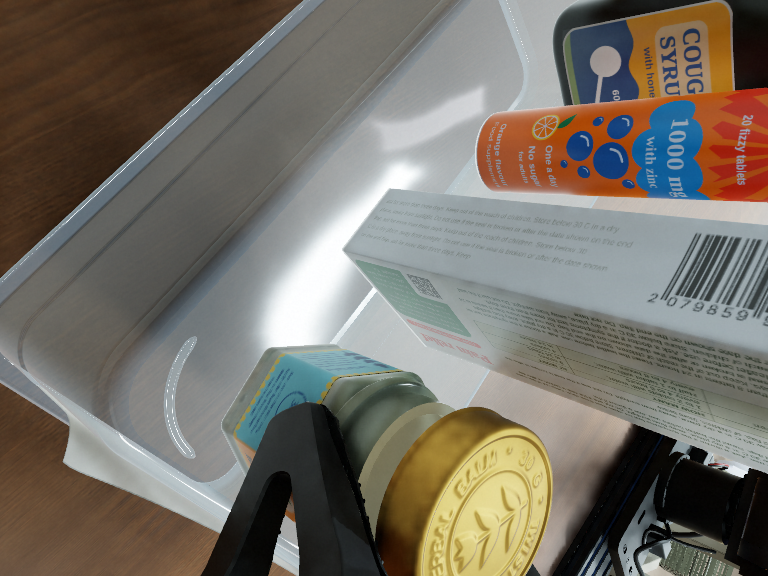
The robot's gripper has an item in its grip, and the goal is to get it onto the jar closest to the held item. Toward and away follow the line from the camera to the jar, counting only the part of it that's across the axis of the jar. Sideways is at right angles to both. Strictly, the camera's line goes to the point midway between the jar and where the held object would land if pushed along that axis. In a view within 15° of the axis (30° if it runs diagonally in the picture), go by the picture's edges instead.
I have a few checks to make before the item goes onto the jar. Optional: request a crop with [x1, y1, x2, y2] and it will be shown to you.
[270, 256, 590, 576]
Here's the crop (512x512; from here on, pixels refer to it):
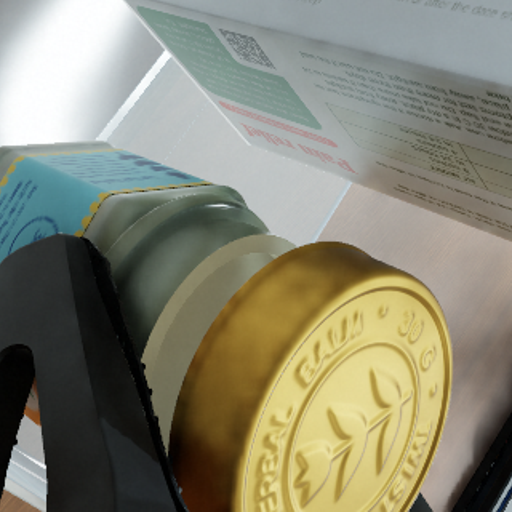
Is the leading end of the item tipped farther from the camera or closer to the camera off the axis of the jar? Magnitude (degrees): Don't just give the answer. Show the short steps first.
Leading end at (292, 396)
10 mm back along its center line: (354, 434)
If it were straight, that would be at (357, 433)
The difference has a component of 2.2 px closer to the camera
At about 4.4 px/mm, that's 2.2 / 4.4 = 0.5 mm
Its rear end leans asin(0.5 / 10) = 3° that way, so its leading end points farther from the camera
Answer: Farther, 3°
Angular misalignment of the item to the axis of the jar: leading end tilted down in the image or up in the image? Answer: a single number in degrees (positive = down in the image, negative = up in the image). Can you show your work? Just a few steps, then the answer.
Leading end at (292, 396)
10 mm back along its center line: (354, 434)
If it were straight, that would be at (357, 433)
The difference has a component of 2.3 px down in the image
At about 8.92 px/mm, that's 2.3 / 8.92 = 0.3 mm
Its rear end leans asin(0.3 / 10) = 2° that way, so its leading end points up in the image
Answer: -2
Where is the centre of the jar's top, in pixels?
(235, 363)
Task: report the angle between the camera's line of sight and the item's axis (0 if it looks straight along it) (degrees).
54°
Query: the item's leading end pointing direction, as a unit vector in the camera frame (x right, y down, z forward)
[-0.63, -0.15, 0.76]
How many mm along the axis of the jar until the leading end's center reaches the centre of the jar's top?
9.8 mm
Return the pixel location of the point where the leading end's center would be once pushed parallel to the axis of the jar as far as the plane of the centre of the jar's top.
(236, 364)
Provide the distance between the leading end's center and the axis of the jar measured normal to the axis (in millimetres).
0.1 mm
